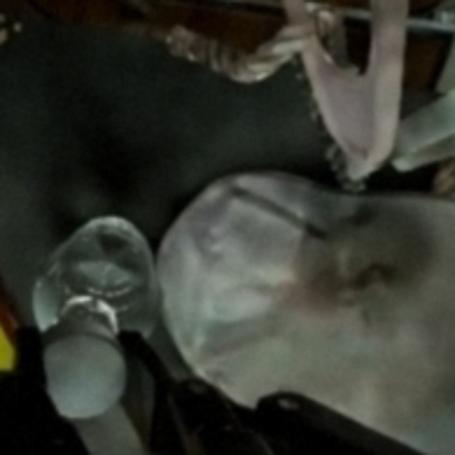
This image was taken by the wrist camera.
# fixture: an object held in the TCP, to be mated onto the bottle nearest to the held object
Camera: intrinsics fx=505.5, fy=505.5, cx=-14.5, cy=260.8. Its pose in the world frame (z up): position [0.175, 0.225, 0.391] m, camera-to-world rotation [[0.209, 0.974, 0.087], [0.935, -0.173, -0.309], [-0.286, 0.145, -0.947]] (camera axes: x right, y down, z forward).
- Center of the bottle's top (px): (84, 330)
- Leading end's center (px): (74, 359)
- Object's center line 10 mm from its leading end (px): (80, 374)
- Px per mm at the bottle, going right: 2.6
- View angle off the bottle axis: 17 degrees
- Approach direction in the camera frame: [0.29, -0.15, 0.95]
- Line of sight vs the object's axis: 28 degrees
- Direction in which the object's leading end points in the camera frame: [-0.01, -0.26, 0.96]
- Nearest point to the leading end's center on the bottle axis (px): (74, 358)
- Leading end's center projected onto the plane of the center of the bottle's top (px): (85, 331)
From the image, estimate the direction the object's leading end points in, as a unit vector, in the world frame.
[-0.17, -0.26, -0.95]
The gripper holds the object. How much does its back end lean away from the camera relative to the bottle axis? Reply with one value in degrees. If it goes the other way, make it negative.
1
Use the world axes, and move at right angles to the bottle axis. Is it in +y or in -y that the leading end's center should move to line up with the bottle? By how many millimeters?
-y, 0.2 mm
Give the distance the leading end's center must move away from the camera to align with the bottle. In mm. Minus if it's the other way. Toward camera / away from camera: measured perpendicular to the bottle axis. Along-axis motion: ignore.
-0.3
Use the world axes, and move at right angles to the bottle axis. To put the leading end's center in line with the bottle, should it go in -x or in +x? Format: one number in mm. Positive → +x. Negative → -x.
-0.5
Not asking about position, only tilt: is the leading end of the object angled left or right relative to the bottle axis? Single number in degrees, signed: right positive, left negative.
-18
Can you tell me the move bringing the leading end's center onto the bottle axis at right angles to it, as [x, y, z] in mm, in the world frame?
[-0.5, -0.2, 0.0]
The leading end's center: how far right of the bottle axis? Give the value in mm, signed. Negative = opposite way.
0.4
